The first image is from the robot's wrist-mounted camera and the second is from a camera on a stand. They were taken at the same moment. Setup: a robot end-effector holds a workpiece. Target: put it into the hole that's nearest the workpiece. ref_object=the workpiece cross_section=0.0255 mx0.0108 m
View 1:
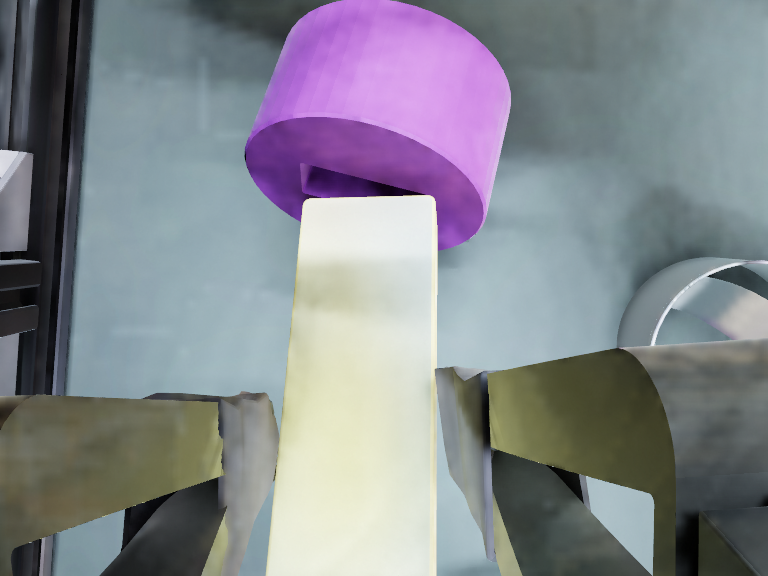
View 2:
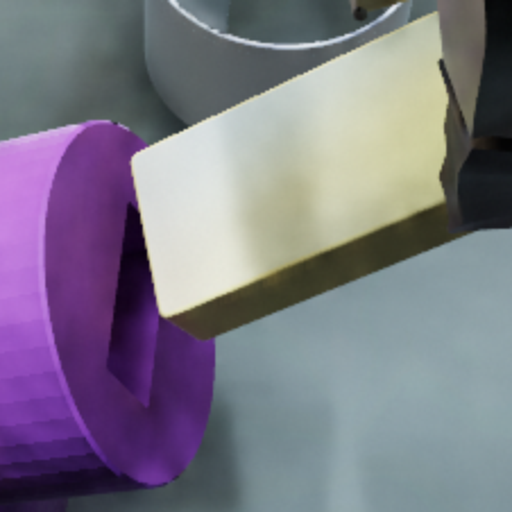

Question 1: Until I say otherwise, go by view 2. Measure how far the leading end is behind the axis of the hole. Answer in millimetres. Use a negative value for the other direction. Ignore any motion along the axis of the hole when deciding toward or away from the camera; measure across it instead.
-3.8
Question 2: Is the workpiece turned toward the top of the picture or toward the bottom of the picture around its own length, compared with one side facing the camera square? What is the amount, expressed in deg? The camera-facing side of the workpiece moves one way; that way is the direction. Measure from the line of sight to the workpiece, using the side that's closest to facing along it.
31° up
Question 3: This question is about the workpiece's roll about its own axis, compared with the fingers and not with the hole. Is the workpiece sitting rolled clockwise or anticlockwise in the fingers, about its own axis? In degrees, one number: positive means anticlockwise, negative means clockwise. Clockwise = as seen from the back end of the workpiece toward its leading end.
5
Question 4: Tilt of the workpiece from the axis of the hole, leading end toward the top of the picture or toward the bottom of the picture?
down
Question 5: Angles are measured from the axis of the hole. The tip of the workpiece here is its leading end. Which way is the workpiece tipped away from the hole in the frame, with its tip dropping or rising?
dropping
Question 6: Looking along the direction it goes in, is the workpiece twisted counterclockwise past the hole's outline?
Yes.
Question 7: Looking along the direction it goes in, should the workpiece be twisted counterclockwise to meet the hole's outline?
No.
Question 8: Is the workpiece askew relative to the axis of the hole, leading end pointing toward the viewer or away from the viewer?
toward
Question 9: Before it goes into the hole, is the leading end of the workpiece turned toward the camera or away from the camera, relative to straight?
toward
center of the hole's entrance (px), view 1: (363,194)
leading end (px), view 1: (371,210)
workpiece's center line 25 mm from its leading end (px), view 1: (365,327)
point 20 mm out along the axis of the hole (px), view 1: (337,278)
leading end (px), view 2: (162,250)
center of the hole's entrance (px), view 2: (138,304)
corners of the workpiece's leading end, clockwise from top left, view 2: (127,155), (166,185), (198,345), (159,320)
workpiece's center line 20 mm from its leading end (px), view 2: (293,192)
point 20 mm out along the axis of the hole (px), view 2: (269,281)
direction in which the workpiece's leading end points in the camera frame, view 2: [-0.85, 0.32, 0.41]
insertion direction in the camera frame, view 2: [-0.89, 0.11, 0.45]
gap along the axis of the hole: 7.0 mm
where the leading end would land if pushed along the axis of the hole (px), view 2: (117,258)
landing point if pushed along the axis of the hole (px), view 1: (380,181)
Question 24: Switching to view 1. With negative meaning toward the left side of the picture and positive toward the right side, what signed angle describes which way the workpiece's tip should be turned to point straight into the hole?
+11°
